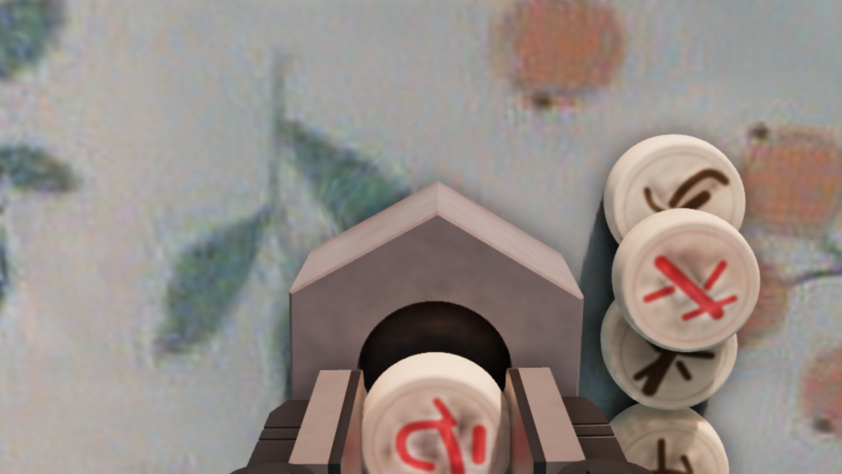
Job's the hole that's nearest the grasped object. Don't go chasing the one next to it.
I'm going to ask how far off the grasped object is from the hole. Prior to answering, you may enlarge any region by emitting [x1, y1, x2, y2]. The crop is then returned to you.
[290, 184, 580, 474]
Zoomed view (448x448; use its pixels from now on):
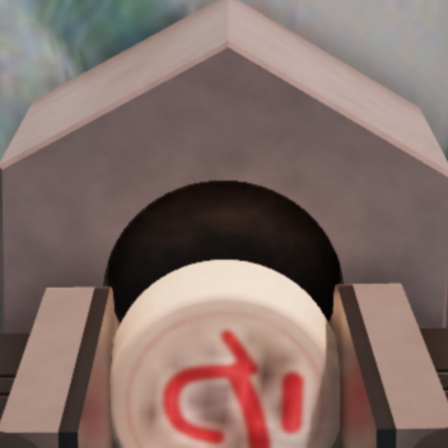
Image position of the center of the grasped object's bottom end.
[224, 363]
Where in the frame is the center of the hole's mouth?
[223, 296]
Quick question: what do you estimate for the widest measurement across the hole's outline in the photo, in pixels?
241 px
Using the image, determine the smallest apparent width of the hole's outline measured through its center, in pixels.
225 px
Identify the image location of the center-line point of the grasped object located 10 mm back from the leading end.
[225, 404]
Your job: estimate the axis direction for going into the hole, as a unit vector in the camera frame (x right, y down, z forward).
[0.02, -0.22, 0.97]
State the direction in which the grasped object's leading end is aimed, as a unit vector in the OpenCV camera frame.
[0.01, -0.23, 0.97]
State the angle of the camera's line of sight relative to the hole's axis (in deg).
21°
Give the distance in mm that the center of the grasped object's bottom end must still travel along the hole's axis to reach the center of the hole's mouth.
1.5 mm
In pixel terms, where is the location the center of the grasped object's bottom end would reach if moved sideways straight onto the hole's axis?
[223, 301]
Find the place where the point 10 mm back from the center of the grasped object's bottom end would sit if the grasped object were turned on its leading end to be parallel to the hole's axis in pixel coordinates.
[224, 403]
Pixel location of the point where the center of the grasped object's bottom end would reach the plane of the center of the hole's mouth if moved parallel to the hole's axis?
[224, 358]
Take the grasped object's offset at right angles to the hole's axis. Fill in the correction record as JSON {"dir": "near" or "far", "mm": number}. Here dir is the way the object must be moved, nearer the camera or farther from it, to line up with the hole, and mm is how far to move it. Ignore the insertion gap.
{"dir": "near", "mm": 7.2}
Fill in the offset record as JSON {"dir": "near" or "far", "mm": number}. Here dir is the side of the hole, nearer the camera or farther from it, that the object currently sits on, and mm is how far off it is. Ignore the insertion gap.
{"dir": "far", "mm": 7.2}
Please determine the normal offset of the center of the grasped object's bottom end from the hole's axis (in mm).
7.2 mm
